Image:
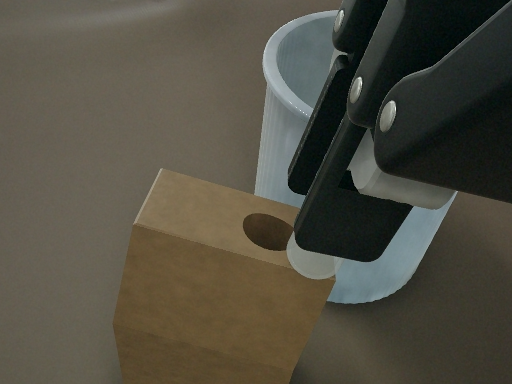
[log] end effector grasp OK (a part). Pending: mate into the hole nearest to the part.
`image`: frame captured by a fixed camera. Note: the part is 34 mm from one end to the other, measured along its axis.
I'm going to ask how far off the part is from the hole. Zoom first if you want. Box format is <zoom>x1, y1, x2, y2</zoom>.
<zoom>180, 134, 430, 384</zoom>
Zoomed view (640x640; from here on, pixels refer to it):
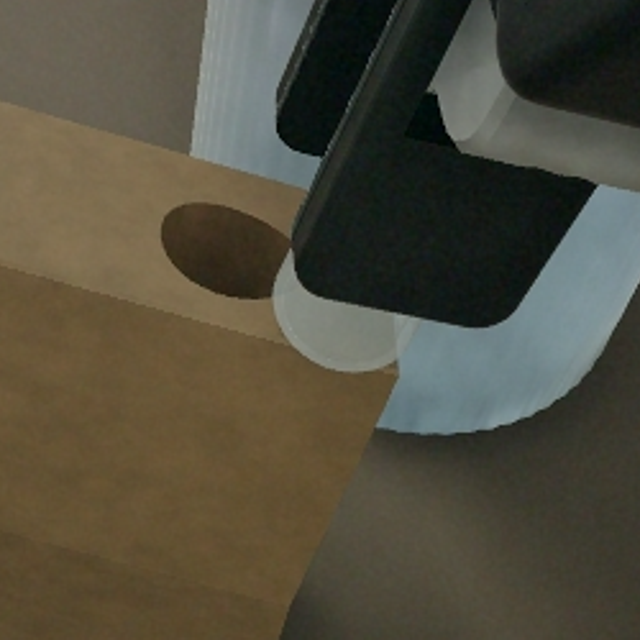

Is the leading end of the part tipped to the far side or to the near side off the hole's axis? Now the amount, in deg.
Far side, 9.6°

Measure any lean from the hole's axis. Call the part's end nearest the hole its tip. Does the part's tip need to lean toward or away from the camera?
It needs to lean toward the camera.

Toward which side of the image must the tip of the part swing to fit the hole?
Right

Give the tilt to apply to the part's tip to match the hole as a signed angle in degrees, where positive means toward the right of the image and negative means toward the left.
+2.6°

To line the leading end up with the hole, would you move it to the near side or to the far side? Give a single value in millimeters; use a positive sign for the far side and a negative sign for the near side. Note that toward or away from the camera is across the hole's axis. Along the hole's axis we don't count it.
7.7

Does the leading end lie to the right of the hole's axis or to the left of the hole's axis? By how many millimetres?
Right, 13.7 mm
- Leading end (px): x=339, y=314
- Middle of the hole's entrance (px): x=232, y=250
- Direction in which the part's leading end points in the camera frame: [-0.27, 0.72, 0.64]
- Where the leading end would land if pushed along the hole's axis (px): x=331, y=332
